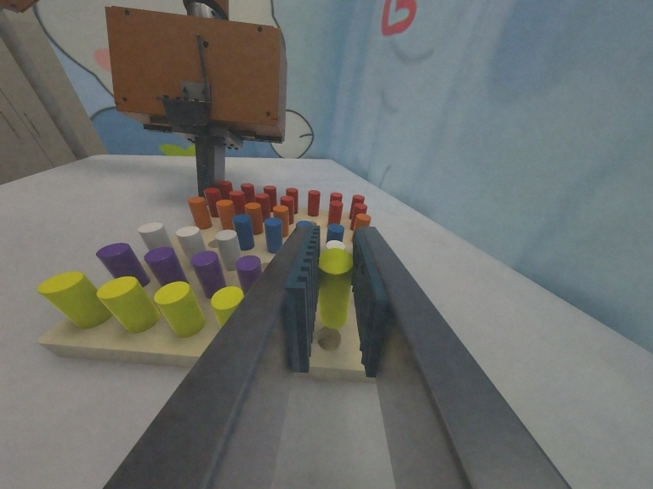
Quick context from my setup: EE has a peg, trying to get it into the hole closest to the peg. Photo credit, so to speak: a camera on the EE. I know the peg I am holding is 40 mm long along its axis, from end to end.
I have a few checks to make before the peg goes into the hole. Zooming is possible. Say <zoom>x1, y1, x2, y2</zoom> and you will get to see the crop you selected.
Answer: <zoom>230, 210, 400, 380</zoom>
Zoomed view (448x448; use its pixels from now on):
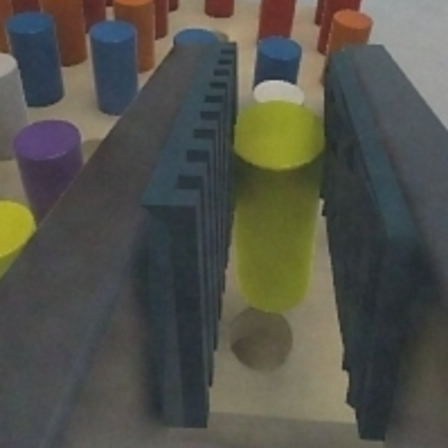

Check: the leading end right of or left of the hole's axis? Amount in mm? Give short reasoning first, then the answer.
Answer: Leading end at (273, 278), hole at (260, 336)
Gap along the axis ≈ 21.4 mm
Pushed straight in, it lands at (262, 335)
Its miss has a component of 1.5 px right
Scale that way ≈ 4.59 px/mm
Offset = 1.5 / 4.59 = 0.3 mm
Answer: right, 0.3 mm

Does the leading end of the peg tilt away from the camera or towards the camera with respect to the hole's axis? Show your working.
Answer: If it were straight, the peg would be seen about 35° from end-on
It's seen about 30° from end-on
Its upper end leans 35 - 30 = 5° towards the camera, so its leading end points away from the camera
Answer: away

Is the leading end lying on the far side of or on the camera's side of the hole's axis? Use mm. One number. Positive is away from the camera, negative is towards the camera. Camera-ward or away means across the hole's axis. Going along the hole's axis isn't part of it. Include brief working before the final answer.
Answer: Leading end at (273, 278), hole at (260, 336)
Gap along the axis ≈ 21.4 mm
Pushed straight in, it lands at (262, 335)
Its miss has a component of 0.8 px away from the camera
Scale that way ≈ 4.38 px/mm
Offset = 0.8 / 4.38 = 0.2 mm
Answer: 0.2

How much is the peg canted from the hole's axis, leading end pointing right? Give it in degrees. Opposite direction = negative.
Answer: 5

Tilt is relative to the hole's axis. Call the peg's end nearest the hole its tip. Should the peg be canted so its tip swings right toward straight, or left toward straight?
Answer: Left

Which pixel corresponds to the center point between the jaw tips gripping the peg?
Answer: (277, 117)

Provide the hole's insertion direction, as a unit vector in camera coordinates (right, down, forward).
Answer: [-0.09, 0.81, 0.57]

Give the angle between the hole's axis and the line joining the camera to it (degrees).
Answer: 29°
